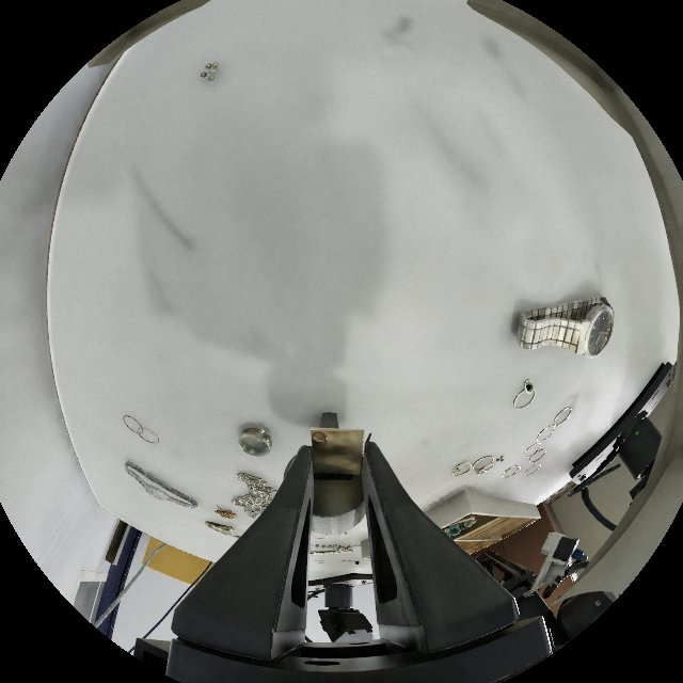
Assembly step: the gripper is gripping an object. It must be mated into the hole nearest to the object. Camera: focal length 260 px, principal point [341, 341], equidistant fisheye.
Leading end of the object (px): [337, 472]
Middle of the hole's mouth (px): [328, 476]
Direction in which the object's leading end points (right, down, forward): [0.04, 0.86, 0.50]
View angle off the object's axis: 31°
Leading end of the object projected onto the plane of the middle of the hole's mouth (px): [337, 474]
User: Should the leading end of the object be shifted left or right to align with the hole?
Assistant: Left
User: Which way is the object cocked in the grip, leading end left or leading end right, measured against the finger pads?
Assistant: Right
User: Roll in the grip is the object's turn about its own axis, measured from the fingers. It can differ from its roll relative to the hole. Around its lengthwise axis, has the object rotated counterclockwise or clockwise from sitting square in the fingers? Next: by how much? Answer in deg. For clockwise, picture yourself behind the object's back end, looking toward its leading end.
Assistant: 5° clockwise
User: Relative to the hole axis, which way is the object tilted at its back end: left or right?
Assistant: Left
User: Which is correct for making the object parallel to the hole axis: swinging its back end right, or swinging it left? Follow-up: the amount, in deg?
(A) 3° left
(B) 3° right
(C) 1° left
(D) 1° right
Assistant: B
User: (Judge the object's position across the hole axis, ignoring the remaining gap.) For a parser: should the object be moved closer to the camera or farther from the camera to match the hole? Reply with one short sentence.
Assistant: It should be moved closer to the camera.
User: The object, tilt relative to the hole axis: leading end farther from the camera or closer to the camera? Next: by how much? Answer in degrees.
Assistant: 1° farther
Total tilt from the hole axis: 3°
